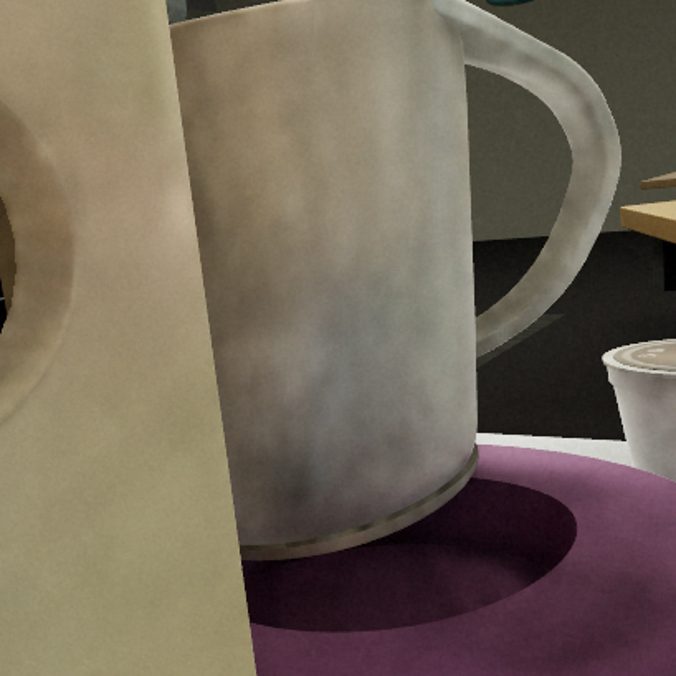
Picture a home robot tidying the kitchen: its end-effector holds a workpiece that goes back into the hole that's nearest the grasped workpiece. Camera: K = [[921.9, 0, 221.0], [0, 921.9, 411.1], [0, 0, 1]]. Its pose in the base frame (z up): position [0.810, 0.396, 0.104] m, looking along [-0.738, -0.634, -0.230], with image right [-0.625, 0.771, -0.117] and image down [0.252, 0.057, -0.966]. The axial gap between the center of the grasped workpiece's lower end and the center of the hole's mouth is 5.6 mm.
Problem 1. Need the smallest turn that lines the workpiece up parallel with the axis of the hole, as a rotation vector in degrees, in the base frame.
[1, -6, 0]
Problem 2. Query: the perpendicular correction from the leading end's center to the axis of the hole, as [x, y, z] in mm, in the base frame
[15.3, 25.9, 0.0]
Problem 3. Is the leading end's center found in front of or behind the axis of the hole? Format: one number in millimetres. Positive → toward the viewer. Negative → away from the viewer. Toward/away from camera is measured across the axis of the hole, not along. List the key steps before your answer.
Leading end at [316, 479], hole at [380, 539]
Gap along the axis ≈ 5.6 mm
Pushed straight in, it lands at [318, 501]
Its miss has a component of 42.1 px away from the viewer
Scale that way ≈ 1.56 px/mm
Offset = 42.1 / 1.56 = 27.0 mm
Answer: -27.0
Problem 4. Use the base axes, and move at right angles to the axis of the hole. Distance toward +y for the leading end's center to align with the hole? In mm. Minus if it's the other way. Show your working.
Move to the right ≈ 13.3 mm, along [-0.55, 0.84, 0.00]
Move away from the viewer ≈ -27.0 mm, along [-0.84, -0.55, 0.00]
y: 13.3 × 0.84 + -27.0 × -0.55 = 26.0 mm
Answer: 26.0
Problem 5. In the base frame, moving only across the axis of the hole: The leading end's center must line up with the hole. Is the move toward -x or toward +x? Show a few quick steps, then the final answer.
Move to the right ≈ 13.3 mm, along [-0.55, 0.84, 0.00]
Move away from the viewer ≈ -27.0 mm, along [-0.84, -0.55, 0.00]
x: 13.3 × -0.55 + -27.0 × -0.84 = 15.4 mm
Answer: +x
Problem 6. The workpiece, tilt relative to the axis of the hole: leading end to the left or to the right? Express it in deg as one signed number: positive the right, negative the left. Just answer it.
2
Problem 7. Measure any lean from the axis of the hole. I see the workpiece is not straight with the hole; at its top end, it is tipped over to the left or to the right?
It is tipped to the left.
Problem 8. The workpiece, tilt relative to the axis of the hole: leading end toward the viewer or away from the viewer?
away
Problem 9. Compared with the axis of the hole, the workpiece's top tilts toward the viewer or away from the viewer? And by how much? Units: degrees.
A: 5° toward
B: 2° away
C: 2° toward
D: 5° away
A
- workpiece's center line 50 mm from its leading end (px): [286, 277]
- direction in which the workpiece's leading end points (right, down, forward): [0.16, 0.94, 0.31]
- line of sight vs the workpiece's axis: 67°
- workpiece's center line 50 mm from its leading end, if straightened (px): [295, 273]
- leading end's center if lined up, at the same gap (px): [378, 514]
